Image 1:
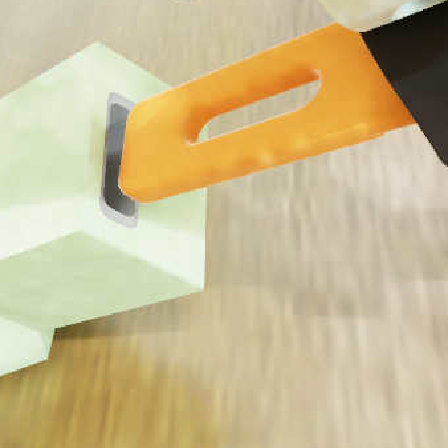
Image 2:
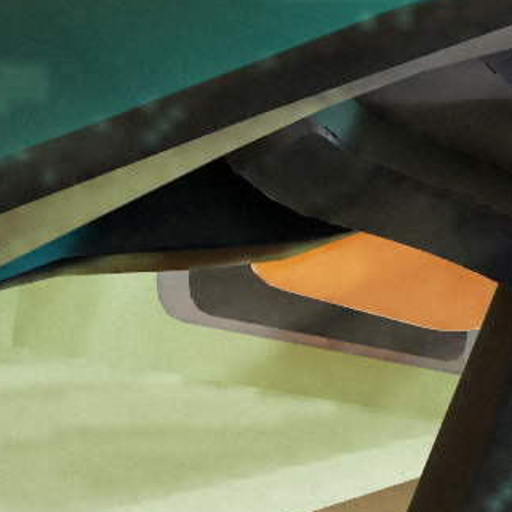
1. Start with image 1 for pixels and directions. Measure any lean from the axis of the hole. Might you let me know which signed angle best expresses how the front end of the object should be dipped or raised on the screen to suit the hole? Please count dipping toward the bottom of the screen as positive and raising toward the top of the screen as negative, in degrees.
+3°
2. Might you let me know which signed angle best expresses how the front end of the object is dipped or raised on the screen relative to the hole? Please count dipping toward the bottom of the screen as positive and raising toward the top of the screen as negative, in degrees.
-3°
